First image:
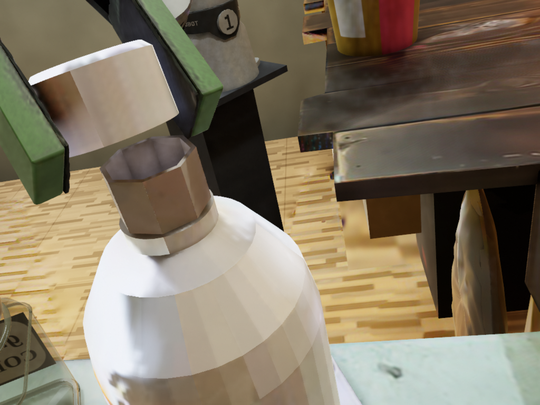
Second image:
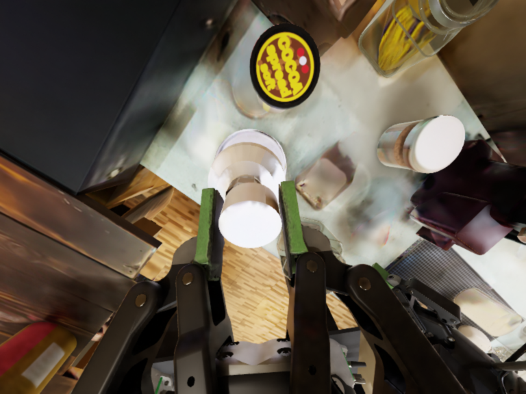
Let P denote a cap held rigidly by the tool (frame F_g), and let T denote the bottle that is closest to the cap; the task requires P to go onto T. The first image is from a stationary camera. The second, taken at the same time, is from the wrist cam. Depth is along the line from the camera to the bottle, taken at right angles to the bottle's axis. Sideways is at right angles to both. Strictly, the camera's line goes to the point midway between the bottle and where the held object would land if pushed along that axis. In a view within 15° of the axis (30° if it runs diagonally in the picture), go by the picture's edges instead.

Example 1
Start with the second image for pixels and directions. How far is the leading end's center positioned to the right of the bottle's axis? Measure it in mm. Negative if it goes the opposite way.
4.6
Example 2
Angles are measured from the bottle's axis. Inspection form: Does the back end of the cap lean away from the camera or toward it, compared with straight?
The back end leans 16° away from the camera.
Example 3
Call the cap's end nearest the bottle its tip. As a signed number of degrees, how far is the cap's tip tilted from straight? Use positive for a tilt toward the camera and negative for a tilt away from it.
+16°
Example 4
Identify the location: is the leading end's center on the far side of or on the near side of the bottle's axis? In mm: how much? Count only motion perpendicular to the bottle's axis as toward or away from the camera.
Near side, 0.7 mm
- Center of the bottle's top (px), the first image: [147, 157]
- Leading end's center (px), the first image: [120, 134]
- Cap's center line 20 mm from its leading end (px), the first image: [88, 60]
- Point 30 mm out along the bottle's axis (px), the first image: [108, 52]
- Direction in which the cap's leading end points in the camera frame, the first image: [0.32, 0.90, 0.31]
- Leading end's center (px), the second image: [251, 205]
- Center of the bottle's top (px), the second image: [244, 201]
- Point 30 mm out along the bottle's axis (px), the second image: [241, 220]
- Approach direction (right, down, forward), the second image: [-0.06, -0.30, 0.95]
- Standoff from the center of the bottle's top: 9.4 mm
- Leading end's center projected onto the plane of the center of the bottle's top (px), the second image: [251, 201]
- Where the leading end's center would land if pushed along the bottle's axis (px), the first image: [132, 164]
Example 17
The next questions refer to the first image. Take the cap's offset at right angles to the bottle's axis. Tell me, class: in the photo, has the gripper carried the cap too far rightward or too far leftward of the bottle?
It has carried it too far leftward.
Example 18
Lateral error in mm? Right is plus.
-4.5 mm
